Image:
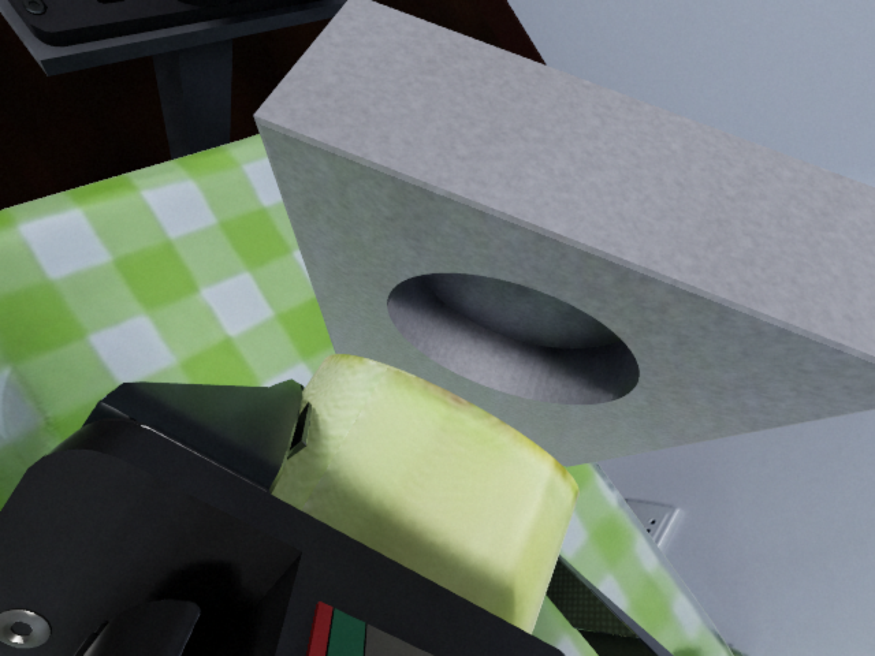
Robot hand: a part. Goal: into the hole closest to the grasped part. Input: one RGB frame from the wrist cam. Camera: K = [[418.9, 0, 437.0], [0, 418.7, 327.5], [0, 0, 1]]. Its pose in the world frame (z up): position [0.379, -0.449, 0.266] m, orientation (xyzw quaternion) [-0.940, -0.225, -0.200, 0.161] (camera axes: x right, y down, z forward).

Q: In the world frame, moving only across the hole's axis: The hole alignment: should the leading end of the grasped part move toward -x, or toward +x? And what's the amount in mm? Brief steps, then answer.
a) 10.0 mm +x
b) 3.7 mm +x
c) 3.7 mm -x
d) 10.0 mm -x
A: Move to the right ≈ 9.1 mm, along [0.89, 0.00, 0.46]
Move further from the camera ≈ 4.2 mm, along [0.46, 0.00, -0.89]
x: 9.1 × 0.89 + 4.2 × 0.46 = 10.0 mm
Answer: a
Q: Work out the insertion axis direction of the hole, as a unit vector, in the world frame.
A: [0.00, 1.00, 0.00]
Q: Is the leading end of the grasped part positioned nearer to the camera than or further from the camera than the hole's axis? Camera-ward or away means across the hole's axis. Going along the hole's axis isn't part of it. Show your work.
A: Leading end at [443, 430], hole at [502, 350]
Gap along the axis ≈ 33.5 mm
Pushed straight in, it lands at [478, 336]
Its miss has a component of 5.0 px nearer to the camera
Scale that way ≈ 1.19 px/mm
Offset = 5.0 / 1.19 = 4.2 mm
Answer: Nearer
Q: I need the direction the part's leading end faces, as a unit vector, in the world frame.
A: [0.10, 0.99, 0.04]
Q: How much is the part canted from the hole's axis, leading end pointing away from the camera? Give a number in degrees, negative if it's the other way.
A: 1
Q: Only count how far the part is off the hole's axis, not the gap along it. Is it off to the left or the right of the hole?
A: left
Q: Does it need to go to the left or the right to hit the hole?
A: right
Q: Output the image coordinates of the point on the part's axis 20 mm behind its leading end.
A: [411, 492]
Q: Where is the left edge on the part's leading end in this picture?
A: [328, 370]
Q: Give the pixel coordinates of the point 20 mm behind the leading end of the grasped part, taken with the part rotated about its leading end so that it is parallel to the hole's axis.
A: [418, 496]
